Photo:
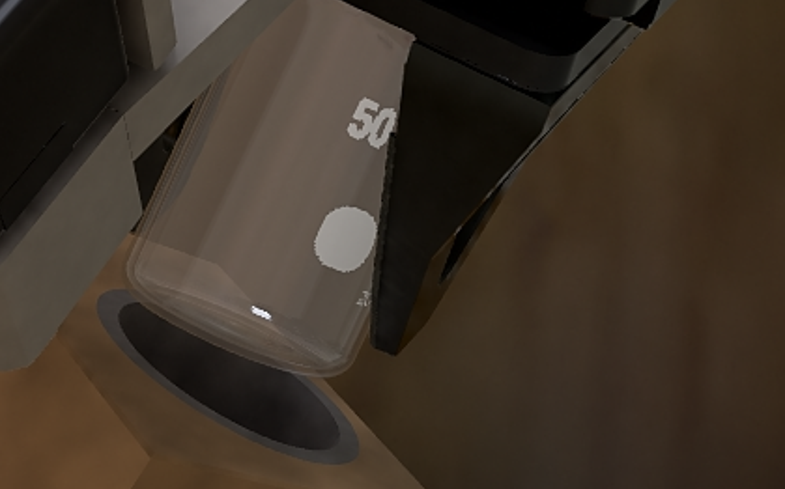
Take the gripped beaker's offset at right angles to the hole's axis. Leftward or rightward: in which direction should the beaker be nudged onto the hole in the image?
Rightward
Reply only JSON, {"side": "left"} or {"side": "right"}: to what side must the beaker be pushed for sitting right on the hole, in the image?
{"side": "right"}
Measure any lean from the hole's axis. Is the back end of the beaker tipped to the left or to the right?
left
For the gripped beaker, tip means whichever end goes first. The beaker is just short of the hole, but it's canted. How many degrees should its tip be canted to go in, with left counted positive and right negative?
+8°
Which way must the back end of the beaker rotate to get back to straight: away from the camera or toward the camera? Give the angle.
Toward the camera, 7°
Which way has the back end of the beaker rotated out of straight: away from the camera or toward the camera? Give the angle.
Away from the camera, 7°
